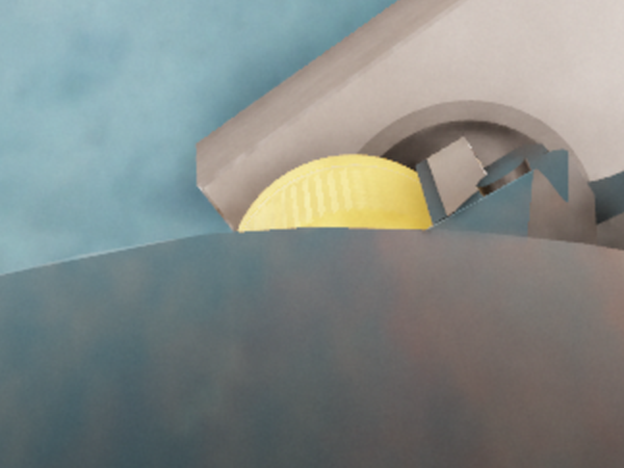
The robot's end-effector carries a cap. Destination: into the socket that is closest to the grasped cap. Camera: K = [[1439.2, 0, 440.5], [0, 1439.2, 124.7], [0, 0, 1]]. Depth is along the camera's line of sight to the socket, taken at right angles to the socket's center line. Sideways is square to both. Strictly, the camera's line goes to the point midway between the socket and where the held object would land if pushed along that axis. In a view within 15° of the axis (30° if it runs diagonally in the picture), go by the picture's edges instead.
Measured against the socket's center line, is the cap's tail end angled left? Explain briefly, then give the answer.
Leading end at x=350, y=269
10 mm back along its center line: x=355, y=300
If it were straight, that would be at x=360, y=299
The difference has a component of 4.9 px left
At about 8.71 px/mm, that's 4.9 / 8.71 = 0.6 mm
Its tail end leans asin(0.6 / 10) = 3° that way, so its leading end points right
Answer: yes
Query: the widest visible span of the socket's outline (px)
238 px
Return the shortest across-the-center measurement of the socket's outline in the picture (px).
220 px
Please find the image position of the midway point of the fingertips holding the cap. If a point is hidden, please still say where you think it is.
x=361, y=312
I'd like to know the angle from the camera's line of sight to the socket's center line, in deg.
22 deg
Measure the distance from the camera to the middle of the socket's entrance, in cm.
18.2 cm
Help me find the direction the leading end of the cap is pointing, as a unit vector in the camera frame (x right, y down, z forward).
[-0.12, -0.26, 0.96]
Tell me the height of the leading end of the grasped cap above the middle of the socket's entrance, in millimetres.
4.4 mm
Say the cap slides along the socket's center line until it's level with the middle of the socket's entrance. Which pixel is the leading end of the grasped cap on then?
x=346, y=257
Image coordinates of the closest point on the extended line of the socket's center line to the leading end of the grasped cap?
x=469, y=247
